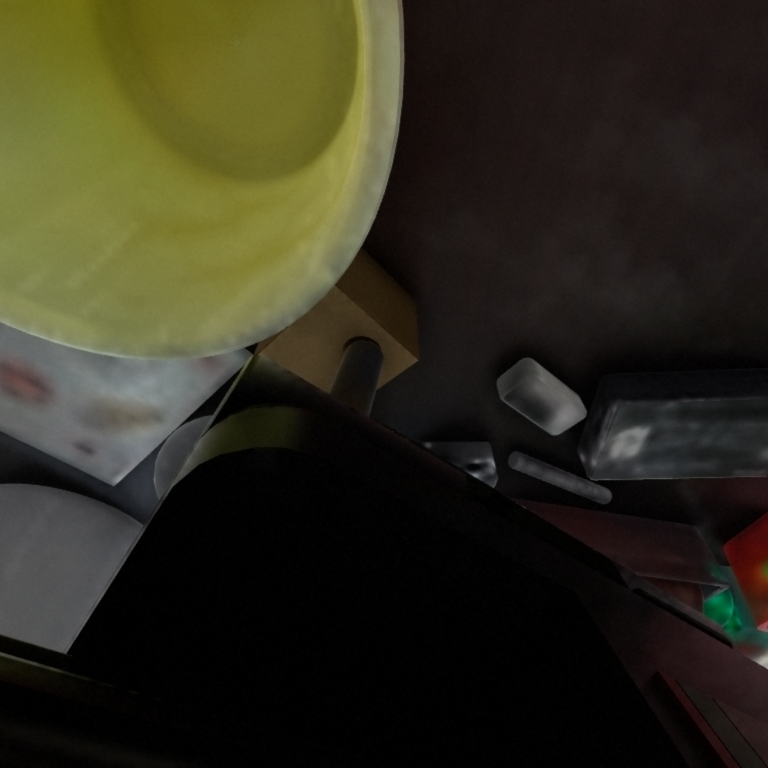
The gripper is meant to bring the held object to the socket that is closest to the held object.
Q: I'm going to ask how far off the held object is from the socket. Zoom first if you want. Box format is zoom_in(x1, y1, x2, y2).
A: zoom_in(290, 290, 440, 440)
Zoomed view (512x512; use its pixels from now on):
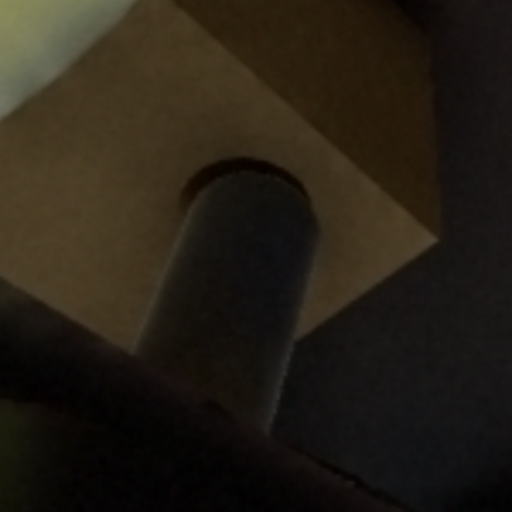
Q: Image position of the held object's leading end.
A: (256, 226)
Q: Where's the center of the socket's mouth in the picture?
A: (245, 214)
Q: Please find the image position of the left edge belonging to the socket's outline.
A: (176, 207)
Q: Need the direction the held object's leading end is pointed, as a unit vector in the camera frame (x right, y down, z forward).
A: [0.16, -0.61, 0.77]
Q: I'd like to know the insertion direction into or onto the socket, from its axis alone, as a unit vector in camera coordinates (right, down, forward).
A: [0.02, -0.65, 0.76]
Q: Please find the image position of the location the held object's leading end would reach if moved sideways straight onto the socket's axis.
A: (240, 261)
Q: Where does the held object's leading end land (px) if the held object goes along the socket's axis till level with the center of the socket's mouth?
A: (260, 180)
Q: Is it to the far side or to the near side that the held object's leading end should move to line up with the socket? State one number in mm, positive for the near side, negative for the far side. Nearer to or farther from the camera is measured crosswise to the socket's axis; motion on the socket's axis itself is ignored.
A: -4.4
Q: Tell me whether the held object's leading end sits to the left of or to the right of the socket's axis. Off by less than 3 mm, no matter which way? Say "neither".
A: neither
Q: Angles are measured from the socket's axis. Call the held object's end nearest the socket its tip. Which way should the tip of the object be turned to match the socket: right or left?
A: Left
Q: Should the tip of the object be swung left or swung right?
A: It should be swung left.
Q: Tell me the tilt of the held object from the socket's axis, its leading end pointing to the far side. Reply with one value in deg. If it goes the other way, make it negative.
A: +1
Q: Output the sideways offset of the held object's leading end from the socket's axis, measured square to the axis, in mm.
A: 4.5 mm
